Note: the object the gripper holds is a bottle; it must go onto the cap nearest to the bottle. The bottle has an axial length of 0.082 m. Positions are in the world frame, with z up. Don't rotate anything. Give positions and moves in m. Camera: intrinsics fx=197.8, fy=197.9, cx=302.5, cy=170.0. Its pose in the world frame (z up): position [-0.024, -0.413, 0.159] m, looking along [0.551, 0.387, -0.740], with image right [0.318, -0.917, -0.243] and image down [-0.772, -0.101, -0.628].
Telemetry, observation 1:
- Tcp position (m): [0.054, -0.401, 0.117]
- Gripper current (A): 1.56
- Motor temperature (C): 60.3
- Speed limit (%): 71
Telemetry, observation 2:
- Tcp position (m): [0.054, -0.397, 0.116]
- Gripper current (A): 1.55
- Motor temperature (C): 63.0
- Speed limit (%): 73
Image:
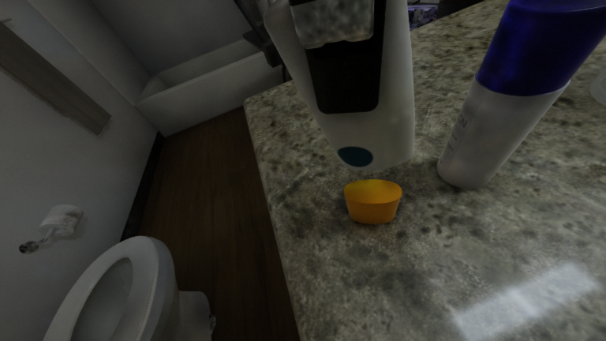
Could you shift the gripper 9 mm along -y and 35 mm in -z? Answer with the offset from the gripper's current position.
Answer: [0.000, -0.009, -0.035]

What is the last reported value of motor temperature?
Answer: 63.0 C

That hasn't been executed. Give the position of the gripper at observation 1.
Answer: [0.054, -0.401, 0.117]
